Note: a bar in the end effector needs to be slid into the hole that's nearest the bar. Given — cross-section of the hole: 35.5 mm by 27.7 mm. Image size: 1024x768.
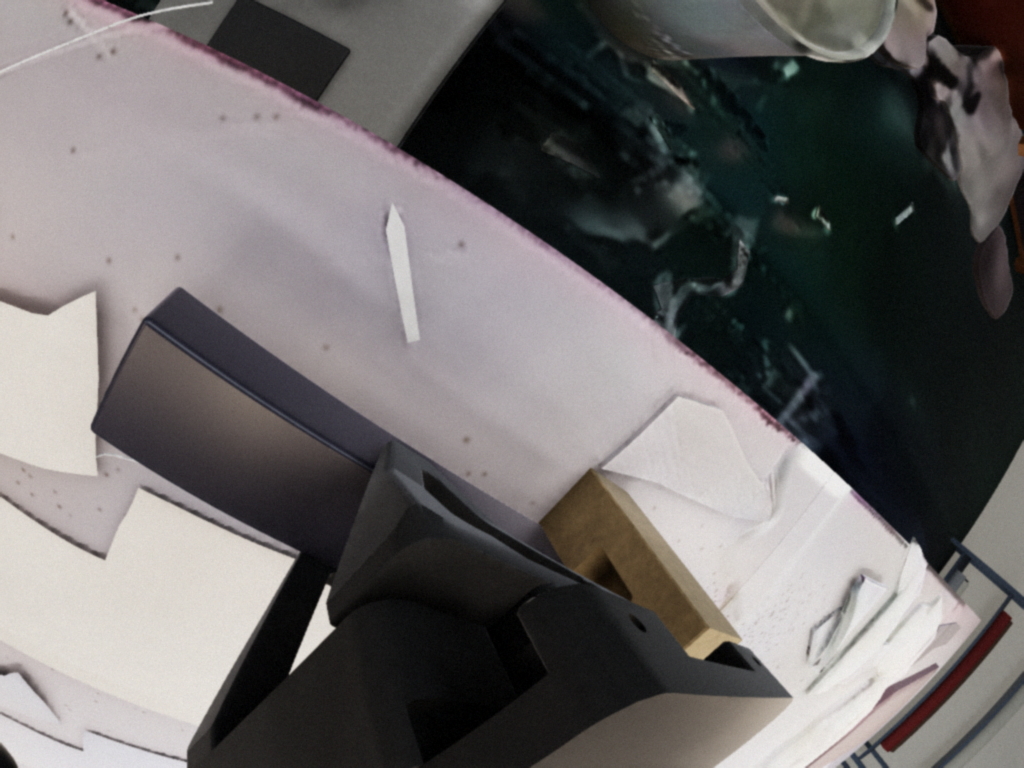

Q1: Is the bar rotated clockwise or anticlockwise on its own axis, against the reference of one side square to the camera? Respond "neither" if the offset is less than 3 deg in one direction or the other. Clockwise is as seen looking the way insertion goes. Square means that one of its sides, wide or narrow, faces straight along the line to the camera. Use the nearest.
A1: clockwise
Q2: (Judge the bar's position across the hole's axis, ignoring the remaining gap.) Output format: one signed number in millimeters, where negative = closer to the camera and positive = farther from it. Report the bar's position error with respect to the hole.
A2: 19.4
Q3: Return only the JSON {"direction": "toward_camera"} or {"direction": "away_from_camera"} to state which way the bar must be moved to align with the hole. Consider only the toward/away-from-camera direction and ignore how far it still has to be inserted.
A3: {"direction": "toward_camera"}
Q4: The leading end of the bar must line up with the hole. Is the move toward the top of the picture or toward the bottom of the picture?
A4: down
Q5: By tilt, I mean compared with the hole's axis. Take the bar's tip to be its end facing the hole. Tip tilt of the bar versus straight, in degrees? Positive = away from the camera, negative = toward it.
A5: +5.0°
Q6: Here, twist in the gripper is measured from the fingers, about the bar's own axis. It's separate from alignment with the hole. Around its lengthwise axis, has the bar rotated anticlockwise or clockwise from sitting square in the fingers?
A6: clockwise
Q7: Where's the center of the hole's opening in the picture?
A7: (580,603)
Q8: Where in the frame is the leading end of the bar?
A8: (522,577)
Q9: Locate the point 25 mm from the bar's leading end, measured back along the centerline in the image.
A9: (474,555)
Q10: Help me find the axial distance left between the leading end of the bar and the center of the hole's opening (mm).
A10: 13.4
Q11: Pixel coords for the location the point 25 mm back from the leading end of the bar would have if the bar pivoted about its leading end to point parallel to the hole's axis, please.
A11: (470,555)
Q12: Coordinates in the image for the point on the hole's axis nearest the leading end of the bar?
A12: (555,593)
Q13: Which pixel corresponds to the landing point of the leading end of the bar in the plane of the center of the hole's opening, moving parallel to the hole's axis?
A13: (546,587)
